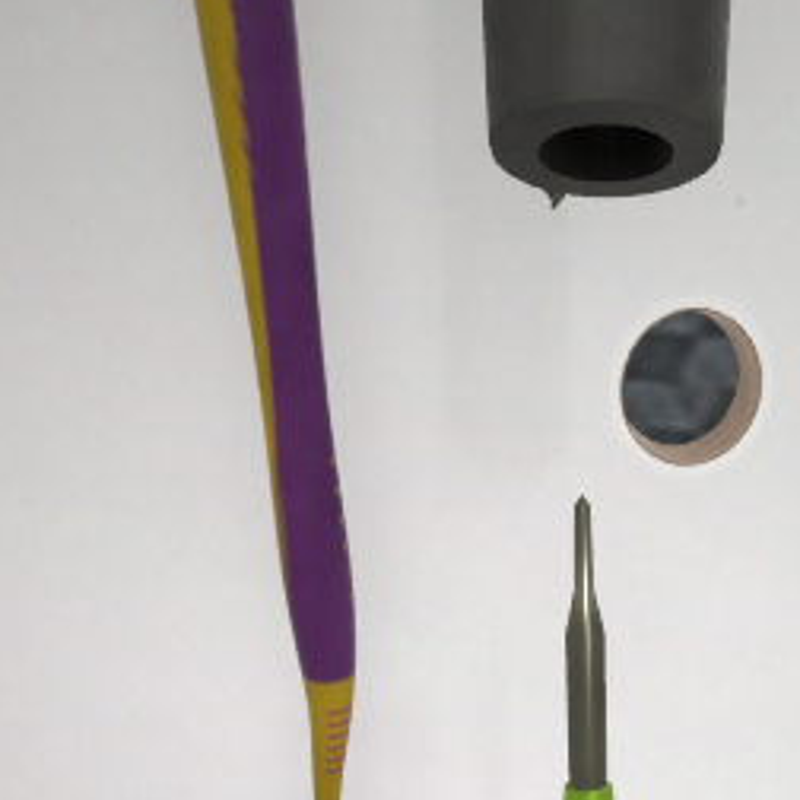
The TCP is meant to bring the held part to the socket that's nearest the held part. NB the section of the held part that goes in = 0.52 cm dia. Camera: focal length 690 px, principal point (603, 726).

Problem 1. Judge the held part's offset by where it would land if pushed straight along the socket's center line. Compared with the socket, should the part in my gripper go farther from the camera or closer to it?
It should go farther from the camera.
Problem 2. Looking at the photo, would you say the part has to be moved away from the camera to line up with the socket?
Yes
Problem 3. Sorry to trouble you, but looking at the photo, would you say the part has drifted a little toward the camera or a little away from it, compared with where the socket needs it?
toward
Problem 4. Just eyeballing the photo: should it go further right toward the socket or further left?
It should go further right.
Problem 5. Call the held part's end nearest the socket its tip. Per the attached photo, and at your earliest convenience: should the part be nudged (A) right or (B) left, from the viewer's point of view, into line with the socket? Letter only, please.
A
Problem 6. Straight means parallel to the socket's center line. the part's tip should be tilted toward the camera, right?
yes
